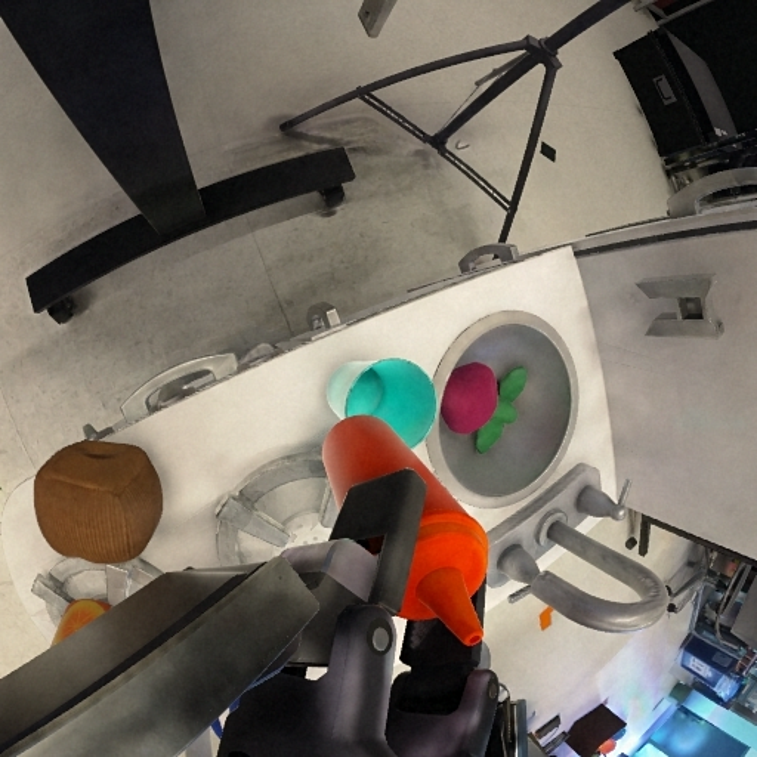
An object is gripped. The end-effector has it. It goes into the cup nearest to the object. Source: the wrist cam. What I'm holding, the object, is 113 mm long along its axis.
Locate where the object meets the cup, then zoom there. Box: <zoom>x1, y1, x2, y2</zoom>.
<zoom>220, 260, 620, 660</zoom>
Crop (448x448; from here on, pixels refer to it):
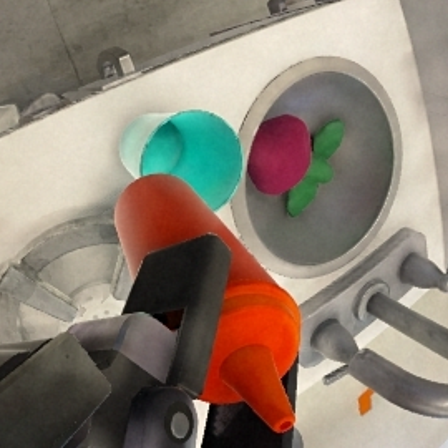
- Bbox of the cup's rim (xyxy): [142, 112, 241, 217]

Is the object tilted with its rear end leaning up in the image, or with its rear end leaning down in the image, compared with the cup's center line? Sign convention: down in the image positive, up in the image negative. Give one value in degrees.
4.5

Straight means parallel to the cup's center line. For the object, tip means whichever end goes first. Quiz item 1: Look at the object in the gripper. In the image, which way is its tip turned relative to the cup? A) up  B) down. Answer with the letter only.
A
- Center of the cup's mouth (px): [194, 166]

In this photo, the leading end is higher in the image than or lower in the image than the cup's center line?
Lower
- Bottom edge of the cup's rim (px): [194, 217]
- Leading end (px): [157, 214]
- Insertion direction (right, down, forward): [-0.34, -0.09, 0.94]
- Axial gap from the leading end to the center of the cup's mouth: 7 mm
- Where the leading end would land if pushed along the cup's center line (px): [152, 209]

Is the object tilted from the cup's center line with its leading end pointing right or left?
Right

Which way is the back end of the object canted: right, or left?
It's canted left.
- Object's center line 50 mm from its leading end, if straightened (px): [206, 259]
